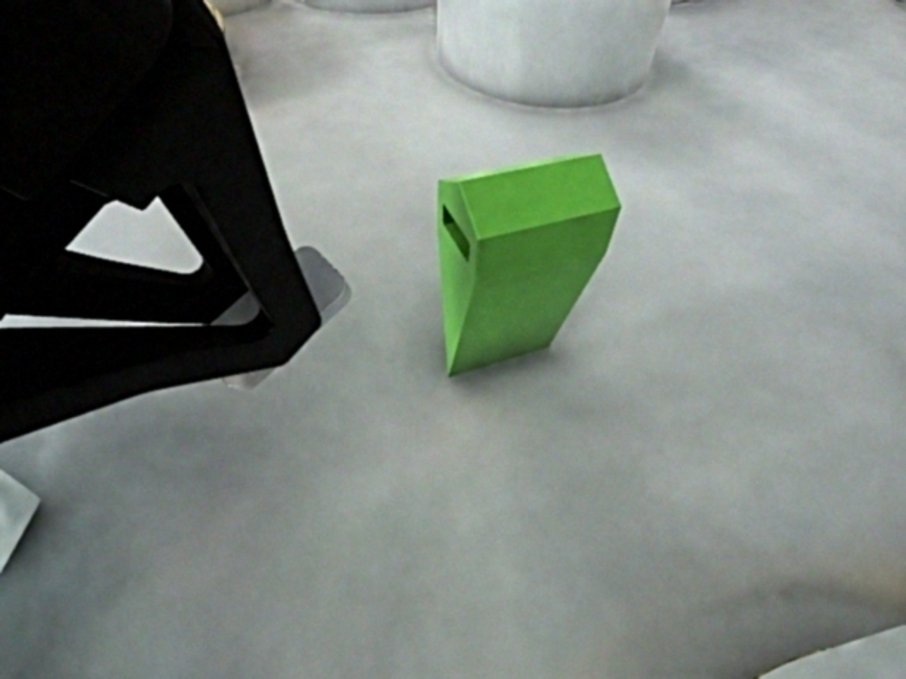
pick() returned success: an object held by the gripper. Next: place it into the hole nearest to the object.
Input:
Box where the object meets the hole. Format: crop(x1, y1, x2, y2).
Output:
crop(250, 140, 570, 460)
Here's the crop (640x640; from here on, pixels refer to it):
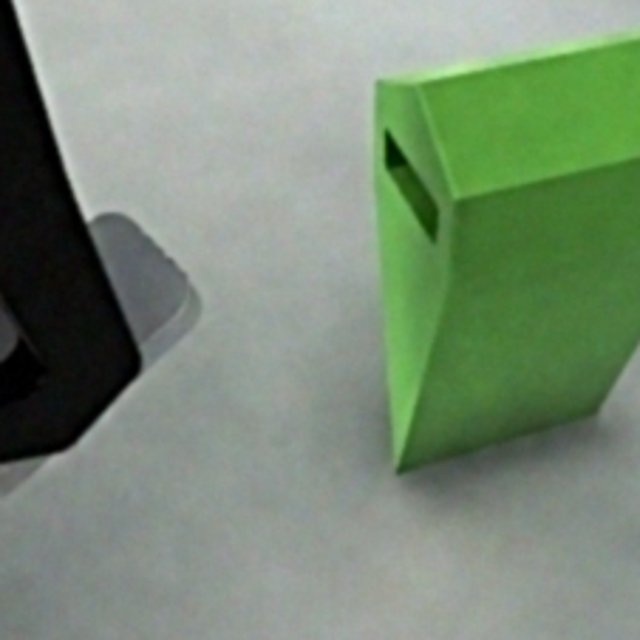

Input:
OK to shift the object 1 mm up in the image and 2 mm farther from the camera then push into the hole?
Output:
Not yet. Swing the object's rear end 28.3° up in the image and 2.6° closer to the camera, pivoting on its leading end. Roll it 15.6° counterclockwise, as seen from its rear end. Then make that move, and push it straight in.

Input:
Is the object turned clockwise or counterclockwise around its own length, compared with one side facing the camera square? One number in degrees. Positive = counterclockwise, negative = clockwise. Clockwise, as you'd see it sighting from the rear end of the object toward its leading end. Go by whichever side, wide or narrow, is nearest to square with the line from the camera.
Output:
31.4

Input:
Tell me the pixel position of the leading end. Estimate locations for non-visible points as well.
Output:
(164, 253)

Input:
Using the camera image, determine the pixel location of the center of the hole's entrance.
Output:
(410, 185)

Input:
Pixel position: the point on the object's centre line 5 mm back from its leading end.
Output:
(133, 281)

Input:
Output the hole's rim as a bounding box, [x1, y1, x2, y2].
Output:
[383, 125, 439, 249]

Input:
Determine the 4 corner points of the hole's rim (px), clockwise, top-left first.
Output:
(384, 125), (439, 208), (436, 249), (383, 166)

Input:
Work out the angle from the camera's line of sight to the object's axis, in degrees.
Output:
87.6

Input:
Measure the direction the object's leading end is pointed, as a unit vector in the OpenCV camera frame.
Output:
[0.72, -0.68, 0.11]

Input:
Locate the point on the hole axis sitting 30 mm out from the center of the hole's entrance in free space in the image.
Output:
(184, 237)

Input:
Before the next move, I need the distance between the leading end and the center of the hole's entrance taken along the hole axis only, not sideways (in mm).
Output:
33

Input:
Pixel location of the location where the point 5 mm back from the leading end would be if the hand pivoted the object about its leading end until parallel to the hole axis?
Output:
(123, 262)
